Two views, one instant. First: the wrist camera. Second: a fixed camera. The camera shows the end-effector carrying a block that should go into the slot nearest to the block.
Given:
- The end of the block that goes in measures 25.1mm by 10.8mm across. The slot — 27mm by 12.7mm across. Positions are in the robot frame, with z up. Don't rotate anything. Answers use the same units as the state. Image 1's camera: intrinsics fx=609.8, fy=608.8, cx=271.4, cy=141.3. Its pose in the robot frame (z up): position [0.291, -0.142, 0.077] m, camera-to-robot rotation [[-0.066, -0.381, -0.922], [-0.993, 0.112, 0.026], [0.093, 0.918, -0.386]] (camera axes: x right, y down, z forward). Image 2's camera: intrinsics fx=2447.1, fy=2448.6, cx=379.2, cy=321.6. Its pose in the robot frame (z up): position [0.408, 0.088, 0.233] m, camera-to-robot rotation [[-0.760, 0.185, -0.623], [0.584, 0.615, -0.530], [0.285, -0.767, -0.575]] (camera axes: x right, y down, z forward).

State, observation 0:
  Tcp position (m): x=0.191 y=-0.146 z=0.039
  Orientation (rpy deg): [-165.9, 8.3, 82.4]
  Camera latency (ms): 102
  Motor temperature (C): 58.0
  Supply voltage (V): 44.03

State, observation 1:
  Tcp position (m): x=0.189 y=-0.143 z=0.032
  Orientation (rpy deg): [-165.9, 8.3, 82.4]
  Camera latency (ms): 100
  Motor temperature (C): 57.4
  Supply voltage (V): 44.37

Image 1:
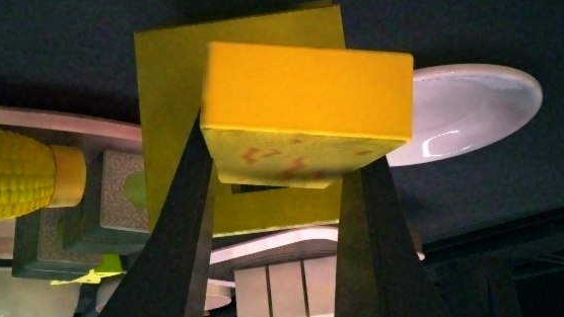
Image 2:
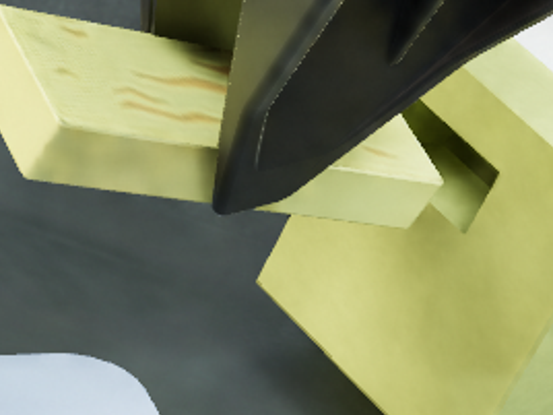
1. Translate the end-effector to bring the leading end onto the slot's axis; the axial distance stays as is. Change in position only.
x=0.000 y=-0.001 z=-0.001
